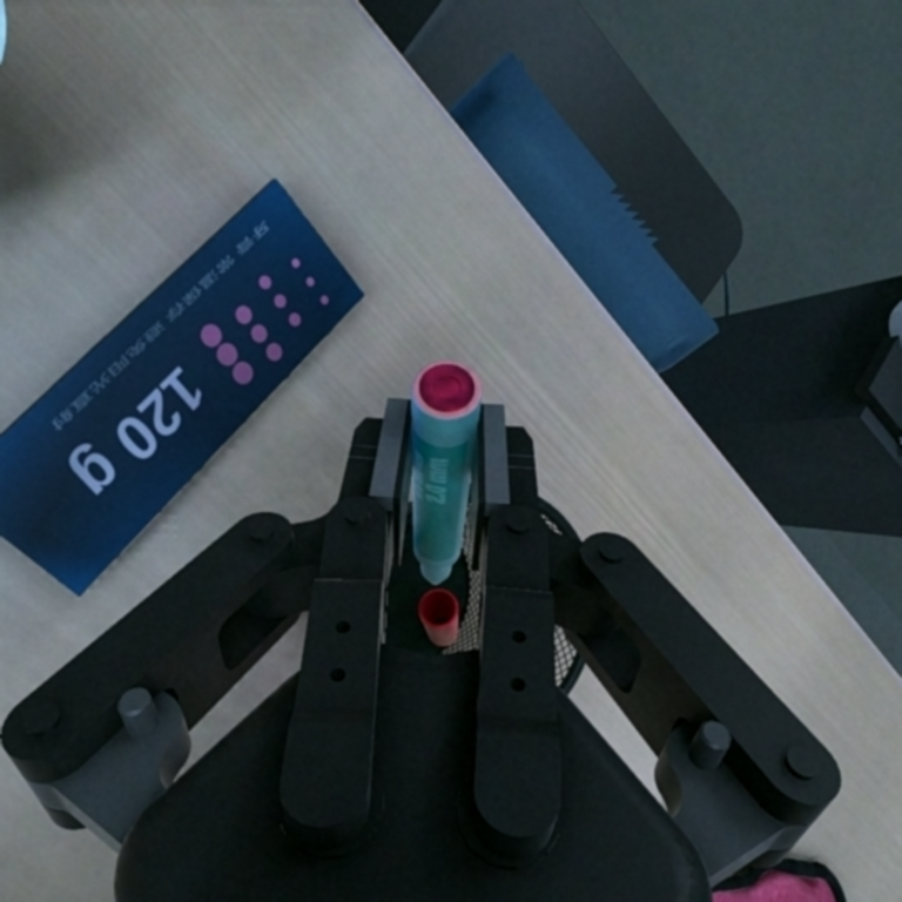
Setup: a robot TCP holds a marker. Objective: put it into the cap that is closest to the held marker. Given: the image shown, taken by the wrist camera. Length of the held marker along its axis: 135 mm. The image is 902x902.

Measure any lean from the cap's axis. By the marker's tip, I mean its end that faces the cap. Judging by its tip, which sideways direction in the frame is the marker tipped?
Left
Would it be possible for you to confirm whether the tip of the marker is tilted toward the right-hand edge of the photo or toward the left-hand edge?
It is tilted toward the left-hand edge.
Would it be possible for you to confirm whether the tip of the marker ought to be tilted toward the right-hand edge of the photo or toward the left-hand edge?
It ought to be tilted toward the right-hand edge.
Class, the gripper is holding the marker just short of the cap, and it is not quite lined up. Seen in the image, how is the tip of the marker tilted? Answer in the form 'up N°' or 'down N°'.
down 2.3°
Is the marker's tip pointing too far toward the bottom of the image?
Yes
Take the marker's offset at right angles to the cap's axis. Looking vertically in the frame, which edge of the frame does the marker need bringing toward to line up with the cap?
The bottom edge
